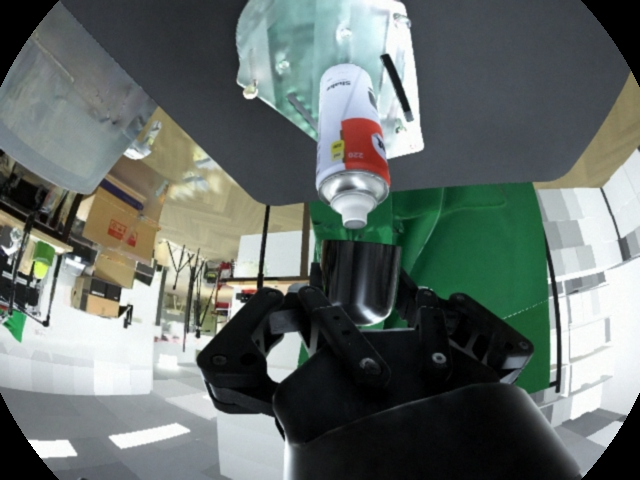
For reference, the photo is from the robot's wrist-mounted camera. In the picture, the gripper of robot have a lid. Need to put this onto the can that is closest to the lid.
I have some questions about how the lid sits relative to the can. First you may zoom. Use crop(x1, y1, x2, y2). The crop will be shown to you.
crop(280, 190, 430, 340)
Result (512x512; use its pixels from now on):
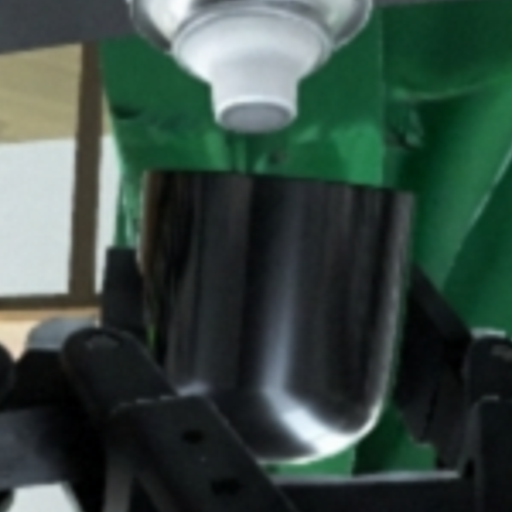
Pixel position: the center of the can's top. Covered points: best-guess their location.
[255, 118]
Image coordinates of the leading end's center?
[280, 184]
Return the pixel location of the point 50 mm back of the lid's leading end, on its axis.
[253, 436]
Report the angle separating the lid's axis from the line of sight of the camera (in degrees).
87°
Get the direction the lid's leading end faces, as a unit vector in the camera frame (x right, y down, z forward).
[0.10, -0.99, 0.05]
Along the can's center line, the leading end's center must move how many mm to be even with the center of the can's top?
10.9 mm
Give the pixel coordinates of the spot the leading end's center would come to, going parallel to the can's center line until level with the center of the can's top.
[278, 132]
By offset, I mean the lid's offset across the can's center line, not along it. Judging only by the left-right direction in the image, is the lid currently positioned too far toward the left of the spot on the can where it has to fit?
No
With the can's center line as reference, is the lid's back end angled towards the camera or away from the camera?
Away
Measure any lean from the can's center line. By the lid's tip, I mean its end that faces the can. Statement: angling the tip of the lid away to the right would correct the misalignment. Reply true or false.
false
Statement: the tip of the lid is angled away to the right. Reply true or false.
true
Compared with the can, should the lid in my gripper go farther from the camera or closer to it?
It should go closer to the camera.
